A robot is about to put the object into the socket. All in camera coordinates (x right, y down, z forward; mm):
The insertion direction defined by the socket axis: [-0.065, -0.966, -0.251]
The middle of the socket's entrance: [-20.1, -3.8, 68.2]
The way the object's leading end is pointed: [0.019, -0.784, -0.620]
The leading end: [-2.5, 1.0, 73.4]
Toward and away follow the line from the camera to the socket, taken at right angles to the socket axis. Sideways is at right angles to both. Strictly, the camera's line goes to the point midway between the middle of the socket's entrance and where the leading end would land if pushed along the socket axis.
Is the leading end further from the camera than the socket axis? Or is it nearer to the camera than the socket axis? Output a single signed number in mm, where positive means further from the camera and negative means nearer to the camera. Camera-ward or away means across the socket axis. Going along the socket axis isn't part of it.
0.7
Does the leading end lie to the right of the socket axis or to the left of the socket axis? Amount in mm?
right, 17.6 mm
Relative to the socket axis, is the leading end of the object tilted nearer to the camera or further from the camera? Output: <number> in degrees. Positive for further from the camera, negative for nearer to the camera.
-24
